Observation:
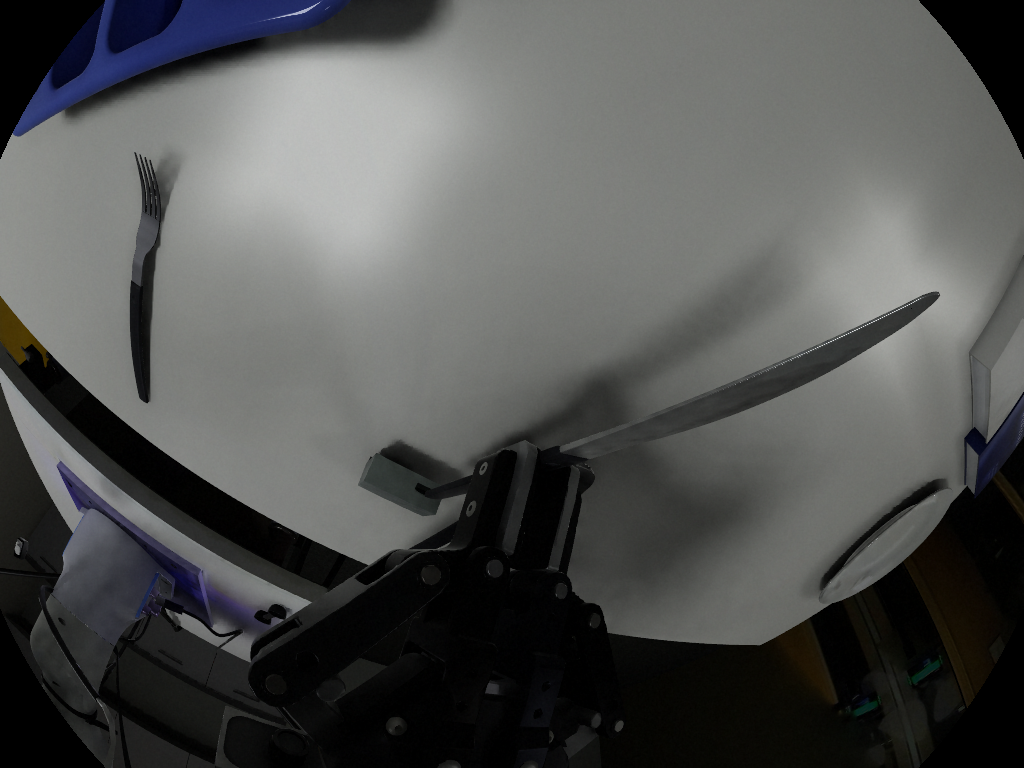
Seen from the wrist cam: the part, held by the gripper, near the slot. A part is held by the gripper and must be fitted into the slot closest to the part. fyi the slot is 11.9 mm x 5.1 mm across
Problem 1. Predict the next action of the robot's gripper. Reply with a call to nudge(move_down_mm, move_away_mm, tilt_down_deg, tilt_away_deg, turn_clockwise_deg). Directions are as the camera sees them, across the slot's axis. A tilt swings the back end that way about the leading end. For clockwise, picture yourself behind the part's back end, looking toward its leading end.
nudge(-3.9, 0.0, 0, -5, 16)
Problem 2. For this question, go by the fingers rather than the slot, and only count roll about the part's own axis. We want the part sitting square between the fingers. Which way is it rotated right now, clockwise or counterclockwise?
Right now it's rotated counterclockwise, by 16°.
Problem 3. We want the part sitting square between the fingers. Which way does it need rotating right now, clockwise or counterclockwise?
It needs rotating clockwise, by 16°.
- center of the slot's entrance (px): (425, 490)
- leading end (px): (432, 495)
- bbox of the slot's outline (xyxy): [415, 482, 435, 497]
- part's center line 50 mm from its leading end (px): (476, 483)
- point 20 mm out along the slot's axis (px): (436, 487)
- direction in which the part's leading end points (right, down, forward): [-0.57, 0.35, 0.75]
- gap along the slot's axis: 9.2 mm
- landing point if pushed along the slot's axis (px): (427, 497)
